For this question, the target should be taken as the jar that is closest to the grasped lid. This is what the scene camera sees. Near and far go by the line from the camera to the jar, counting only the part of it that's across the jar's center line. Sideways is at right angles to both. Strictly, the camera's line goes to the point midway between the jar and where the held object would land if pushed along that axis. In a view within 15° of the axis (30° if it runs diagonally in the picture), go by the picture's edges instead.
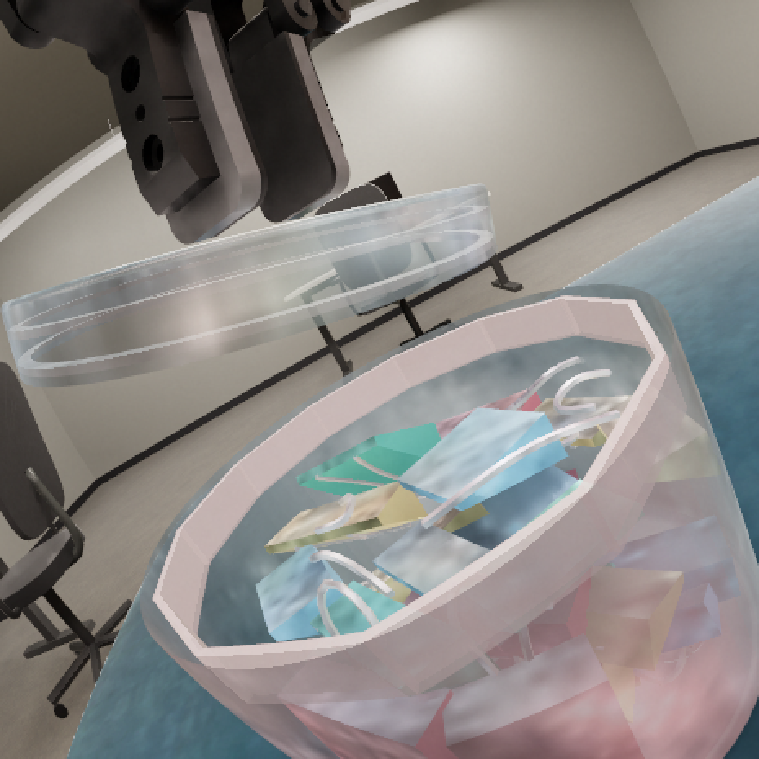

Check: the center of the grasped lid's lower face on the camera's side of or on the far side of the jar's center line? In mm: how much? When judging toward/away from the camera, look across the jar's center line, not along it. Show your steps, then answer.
Lower end at [254, 294], jar at [382, 431]
Gap along the axis ≈ 29.4 mm
Pushed straight on, it lands at [324, 417]
Its miss has a component of 42.7 px away from the camera
Scale that way ≈ 1.47 px/mm
Offset = 42.7 / 1.47 = 29.0 mm
So: 29.0 mm to the far side
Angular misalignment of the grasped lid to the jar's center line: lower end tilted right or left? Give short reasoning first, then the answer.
Lower end at [254, 294]
10 mm back along its center line: [243, 246]
If it were straight, that would be at [232, 250]
The difference has a component of 11.7 px right
At about 4.79 px/mm, that's 11.7 / 4.79 = 2.4 mm
Its upper end leans asin(2.4 / 10) = 14° that way, so its lower end points left
So: left
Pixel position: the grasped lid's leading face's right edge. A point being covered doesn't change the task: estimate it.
[473, 239]
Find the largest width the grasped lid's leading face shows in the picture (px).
492
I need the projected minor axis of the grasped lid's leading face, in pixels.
69
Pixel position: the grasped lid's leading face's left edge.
[39, 356]
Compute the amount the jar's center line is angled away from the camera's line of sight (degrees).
71
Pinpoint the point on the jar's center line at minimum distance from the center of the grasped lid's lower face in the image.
[291, 271]
